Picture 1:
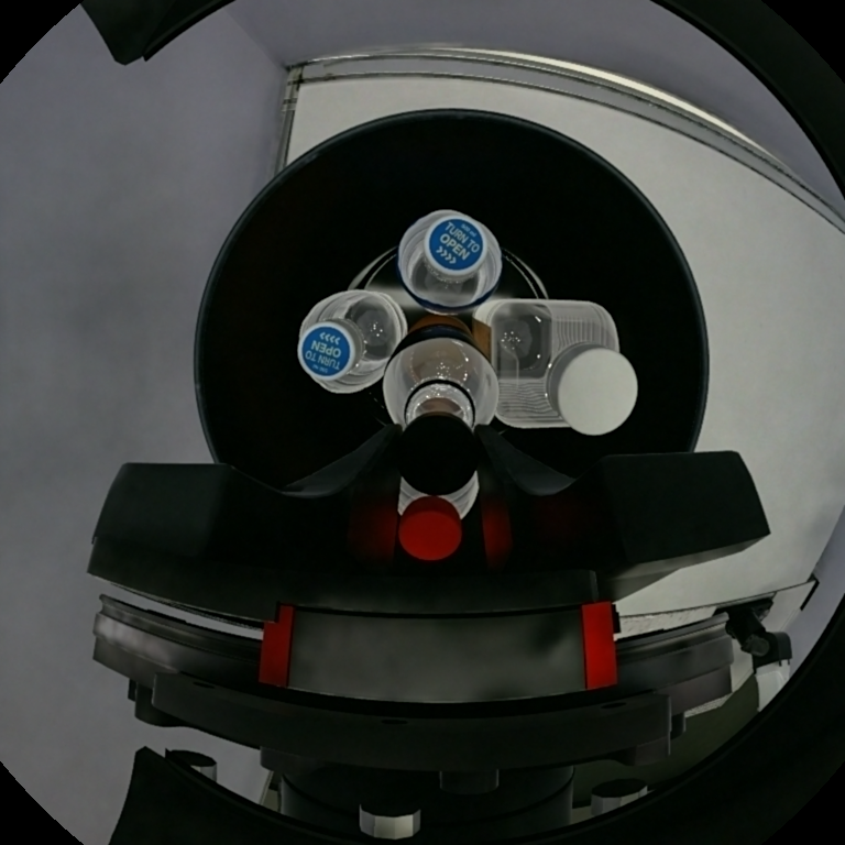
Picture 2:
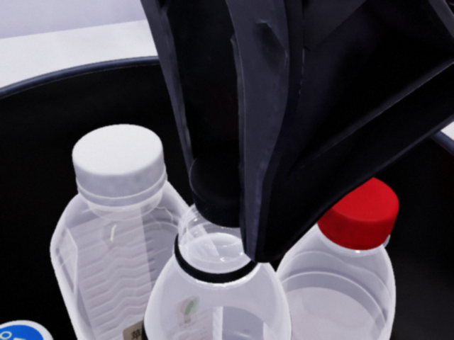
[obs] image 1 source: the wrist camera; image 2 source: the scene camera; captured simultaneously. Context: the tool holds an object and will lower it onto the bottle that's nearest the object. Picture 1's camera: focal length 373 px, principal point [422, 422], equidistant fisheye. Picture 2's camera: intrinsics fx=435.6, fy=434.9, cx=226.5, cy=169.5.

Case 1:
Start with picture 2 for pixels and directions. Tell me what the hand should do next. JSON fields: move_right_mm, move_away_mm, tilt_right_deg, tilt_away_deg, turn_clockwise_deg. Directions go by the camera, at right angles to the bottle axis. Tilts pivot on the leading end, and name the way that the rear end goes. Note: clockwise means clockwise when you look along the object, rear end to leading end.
{"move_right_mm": -6.5, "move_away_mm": -3.8, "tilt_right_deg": 8, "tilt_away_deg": 5, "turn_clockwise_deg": 0}
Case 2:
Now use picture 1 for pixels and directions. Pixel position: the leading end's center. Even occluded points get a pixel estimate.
[437, 450]
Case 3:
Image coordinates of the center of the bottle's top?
[438, 423]
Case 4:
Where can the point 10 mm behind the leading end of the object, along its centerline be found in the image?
[437, 456]
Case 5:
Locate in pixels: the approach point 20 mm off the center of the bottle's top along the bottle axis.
[437, 441]
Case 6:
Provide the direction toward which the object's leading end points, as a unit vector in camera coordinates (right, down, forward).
[0.06, -0.15, 0.99]
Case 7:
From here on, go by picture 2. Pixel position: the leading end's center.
[239, 192]
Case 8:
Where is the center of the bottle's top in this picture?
[218, 220]
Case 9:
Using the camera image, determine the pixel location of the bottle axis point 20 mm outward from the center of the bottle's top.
[219, 174]
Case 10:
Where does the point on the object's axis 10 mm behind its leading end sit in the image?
[235, 170]
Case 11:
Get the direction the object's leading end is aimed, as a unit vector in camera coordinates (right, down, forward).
[0.12, 0.73, 0.67]
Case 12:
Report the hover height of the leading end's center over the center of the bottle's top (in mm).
9.5
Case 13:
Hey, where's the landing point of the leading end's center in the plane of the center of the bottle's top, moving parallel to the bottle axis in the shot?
[237, 213]
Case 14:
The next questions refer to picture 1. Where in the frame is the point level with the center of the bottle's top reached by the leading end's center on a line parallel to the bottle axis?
[438, 441]
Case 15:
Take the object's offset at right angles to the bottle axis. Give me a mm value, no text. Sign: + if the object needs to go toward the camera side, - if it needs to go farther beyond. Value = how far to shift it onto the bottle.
7.5
